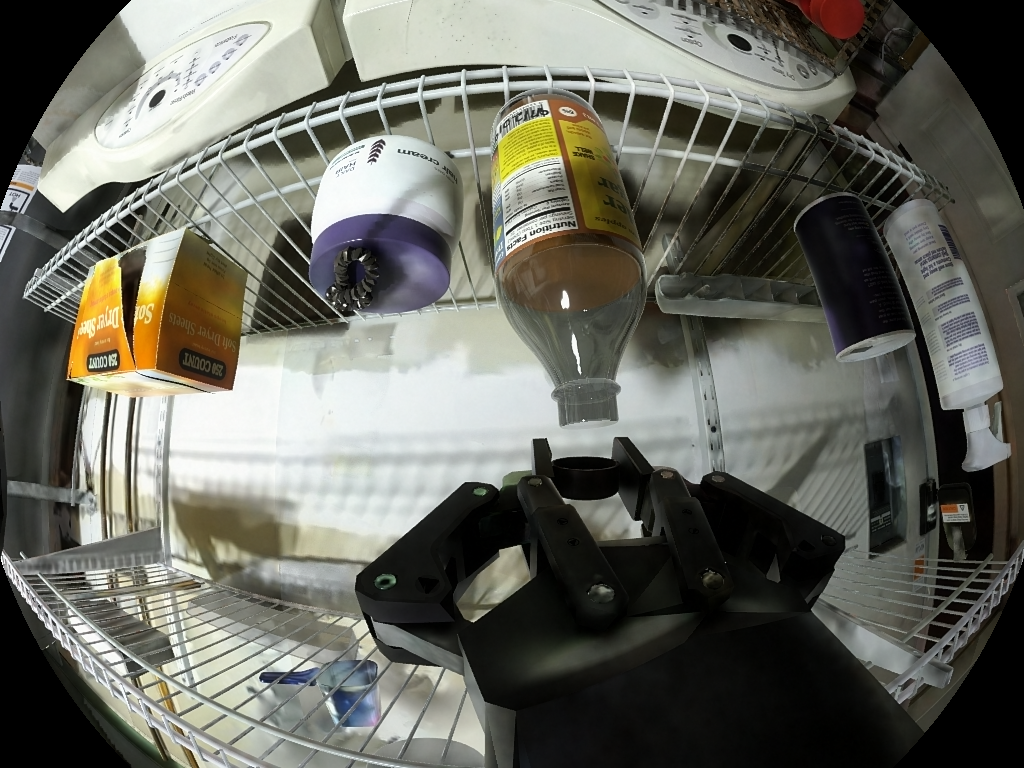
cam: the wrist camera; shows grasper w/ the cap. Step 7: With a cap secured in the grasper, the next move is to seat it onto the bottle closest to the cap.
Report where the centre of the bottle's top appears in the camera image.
(588, 425)
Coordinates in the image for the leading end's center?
(585, 462)
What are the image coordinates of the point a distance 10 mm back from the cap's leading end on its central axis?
(584, 485)
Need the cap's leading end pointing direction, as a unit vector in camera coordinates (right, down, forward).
[0.00, -1.00, 0.01]
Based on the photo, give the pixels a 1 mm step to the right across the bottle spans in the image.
2.5
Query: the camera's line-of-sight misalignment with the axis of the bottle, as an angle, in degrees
82°
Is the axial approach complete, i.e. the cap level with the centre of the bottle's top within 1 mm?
No
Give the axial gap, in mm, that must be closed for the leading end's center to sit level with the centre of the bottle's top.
14.5 mm
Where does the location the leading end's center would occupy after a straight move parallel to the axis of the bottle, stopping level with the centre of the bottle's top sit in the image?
(582, 429)
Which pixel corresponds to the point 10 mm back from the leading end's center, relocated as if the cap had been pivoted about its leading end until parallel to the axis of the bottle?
(586, 485)
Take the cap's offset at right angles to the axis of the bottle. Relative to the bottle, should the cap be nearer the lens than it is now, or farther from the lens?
Nearer
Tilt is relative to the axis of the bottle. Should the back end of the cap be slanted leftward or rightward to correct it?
It should be slanted rightward.
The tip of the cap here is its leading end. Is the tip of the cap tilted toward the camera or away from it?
toward
